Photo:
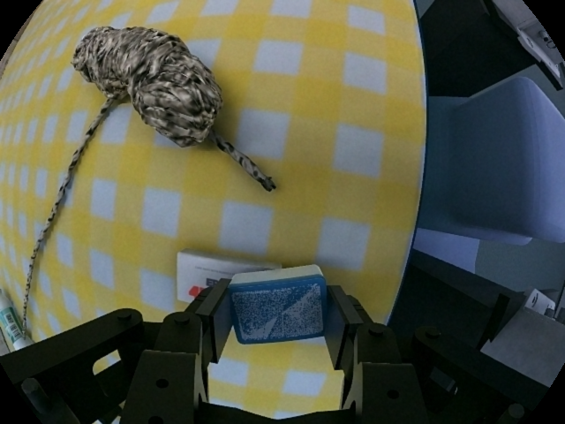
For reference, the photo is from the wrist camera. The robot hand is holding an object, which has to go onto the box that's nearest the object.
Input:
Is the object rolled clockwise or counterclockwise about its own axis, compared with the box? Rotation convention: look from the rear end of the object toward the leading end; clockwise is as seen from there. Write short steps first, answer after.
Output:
Across its leading end, its midline runs from [239, 299] to [320, 290]
Matched to the box, that would run from [238, 290] to [319, 300]
So it's rolled about 15° counterclockwise
So: Counterclockwise
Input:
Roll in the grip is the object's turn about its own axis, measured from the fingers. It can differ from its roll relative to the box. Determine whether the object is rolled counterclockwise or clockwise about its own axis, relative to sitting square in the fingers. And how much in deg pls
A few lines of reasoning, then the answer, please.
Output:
Across its leading end, its midline runs from [239, 299] to [320, 290]
Square in the fingers, that would run from [238, 292] to [320, 297]
So it's rolled about 11° counterclockwise
So: Counterclockwise, 11°
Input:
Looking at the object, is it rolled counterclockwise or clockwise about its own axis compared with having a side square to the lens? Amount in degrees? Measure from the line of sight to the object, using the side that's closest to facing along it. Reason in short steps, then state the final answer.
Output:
Across its leading end, its midline runs from [239, 299] to [320, 290]
Square to the camera, that would run from [238, 294] to [320, 296]
So it's rolled about 9° counterclockwise
So: Counterclockwise, 9°
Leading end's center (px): [279, 296]
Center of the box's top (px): [224, 287]
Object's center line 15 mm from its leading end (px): [278, 310]
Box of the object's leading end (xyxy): [233, 263, 322, 323]
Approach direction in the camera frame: [0.00, -0.06, 1.00]
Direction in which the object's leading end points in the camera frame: [0.00, -0.07, 1.00]
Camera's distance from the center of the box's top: 12.4 cm
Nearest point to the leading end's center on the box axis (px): [221, 292]
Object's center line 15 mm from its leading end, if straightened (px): [278, 310]
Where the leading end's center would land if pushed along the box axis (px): [279, 291]
